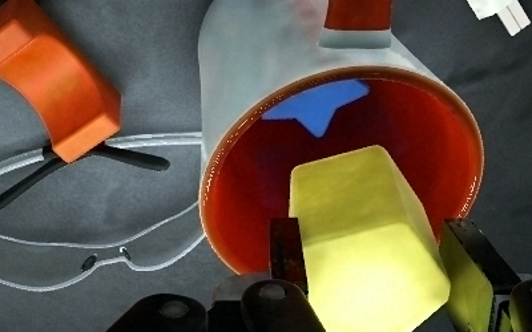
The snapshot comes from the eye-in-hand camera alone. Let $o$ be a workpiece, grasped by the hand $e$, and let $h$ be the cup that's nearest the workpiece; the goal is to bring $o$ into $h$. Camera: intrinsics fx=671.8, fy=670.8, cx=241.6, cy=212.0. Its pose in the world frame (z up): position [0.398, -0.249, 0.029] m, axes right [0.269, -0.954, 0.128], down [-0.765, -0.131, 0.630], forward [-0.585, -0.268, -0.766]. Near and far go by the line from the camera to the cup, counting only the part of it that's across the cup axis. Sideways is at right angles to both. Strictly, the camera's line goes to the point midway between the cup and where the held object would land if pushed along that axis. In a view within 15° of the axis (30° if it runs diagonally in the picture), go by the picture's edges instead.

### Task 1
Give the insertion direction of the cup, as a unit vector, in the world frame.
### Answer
[0.00, 0.00, -1.00]
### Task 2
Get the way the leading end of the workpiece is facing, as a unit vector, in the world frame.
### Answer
[-0.08, -0.19, -0.98]
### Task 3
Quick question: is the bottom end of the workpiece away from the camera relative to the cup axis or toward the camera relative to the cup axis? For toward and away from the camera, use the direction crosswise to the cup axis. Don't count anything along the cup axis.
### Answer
Toward
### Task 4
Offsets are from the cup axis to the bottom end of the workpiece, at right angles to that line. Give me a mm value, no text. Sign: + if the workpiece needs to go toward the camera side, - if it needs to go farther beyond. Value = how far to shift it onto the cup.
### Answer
-7.2
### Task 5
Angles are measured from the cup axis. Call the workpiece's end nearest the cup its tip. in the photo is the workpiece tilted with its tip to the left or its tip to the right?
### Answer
right
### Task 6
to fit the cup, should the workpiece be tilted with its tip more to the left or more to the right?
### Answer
left
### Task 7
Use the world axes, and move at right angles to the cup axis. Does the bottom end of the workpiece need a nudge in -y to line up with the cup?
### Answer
Yes
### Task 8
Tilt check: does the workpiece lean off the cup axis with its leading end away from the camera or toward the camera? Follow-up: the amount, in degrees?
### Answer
Away, 10 degrees
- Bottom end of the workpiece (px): (349, 205)
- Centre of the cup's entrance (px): (343, 198)
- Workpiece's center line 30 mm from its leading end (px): (362, 267)
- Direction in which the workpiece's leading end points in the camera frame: [0.03, -0.53, 0.85]
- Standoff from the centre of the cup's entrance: 12.2 mm
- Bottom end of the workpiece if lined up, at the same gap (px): (353, 223)
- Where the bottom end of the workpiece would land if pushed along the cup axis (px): (339, 180)
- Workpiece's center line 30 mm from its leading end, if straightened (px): (379, 278)
